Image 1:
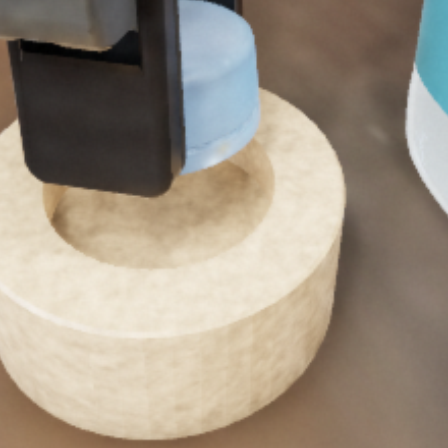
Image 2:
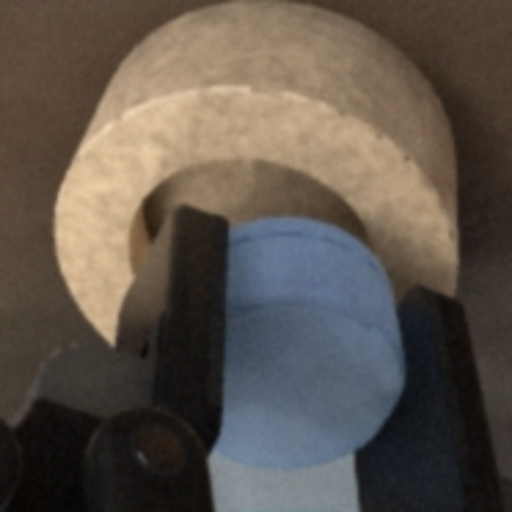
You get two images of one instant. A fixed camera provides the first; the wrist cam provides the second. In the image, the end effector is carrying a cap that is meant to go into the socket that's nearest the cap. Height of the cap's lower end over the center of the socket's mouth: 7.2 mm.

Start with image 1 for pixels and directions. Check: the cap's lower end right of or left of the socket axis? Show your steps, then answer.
Leading end at [163, 124], socket at [160, 180]
Gap along the axis ≈ 7.2 mm
Pushed straight in, it lands at [164, 157]
Its miss has a component of 5.1 px right
Scale that way ≈ 6.29 px/mm
Offset = 5.1 / 6.29 = 0.8 mm
Answer: Right
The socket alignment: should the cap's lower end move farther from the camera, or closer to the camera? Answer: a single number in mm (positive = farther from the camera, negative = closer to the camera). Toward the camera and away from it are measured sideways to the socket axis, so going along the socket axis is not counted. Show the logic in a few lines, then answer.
Image 1: leading end at [163, 124], socket at [160, 180]
Image 2: leading end at [281, 306], socket at [250, 262]
Let g be the gap along the axis, d the offset away from image 1's camera, and s the offset to the right in image 1
s ≈ 0.8 mm
In image 1 it looks 8.9 mm out along the axis: 0.72 g + 0.7 d = 8.9
In image 2 it looks 5.4 mm across the axis (right is positive): 0.99 d + 0.1 s = 5.4
Solving: g = 7.1 mm, d = 5.4 mm
Answer: -5.4
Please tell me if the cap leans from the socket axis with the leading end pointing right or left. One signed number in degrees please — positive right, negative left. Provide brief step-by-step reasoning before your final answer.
Leading end at [163, 124]
10 mm back along its center line: [156, 68]
If it were straight, that would be at [160, 74]
The difference has a component of 3.6 px left
At about 6.64 px/mm, that's 3.6 / 6.64 = 0.5 mm
Its tail end leans asin(0.5 / 10) = 3° that way, so its leading end points right
Answer: 3
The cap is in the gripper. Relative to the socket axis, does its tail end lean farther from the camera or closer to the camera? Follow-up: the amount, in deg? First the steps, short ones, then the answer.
Leading end at [163, 124]
10 mm back along its center line: [156, 68]
If it were straight, that would be at [160, 74]
The difference has a component of 6.6 px farther from the camera
At about 3.99 px/mm, that's 6.6 / 3.99 = 1.7 mm
Its tail end leans asin(1.7 / 10) = 10° that way, so its leading end points closer to the camera
Answer: 10° farther
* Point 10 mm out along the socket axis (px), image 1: [158, 133]
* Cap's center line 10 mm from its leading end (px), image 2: [285, 356]
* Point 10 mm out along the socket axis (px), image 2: [240, 310]
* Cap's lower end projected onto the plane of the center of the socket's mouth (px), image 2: [287, 272]
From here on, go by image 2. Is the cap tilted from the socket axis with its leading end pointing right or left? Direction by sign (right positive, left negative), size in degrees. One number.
-9
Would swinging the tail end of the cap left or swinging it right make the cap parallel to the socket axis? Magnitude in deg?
9° left
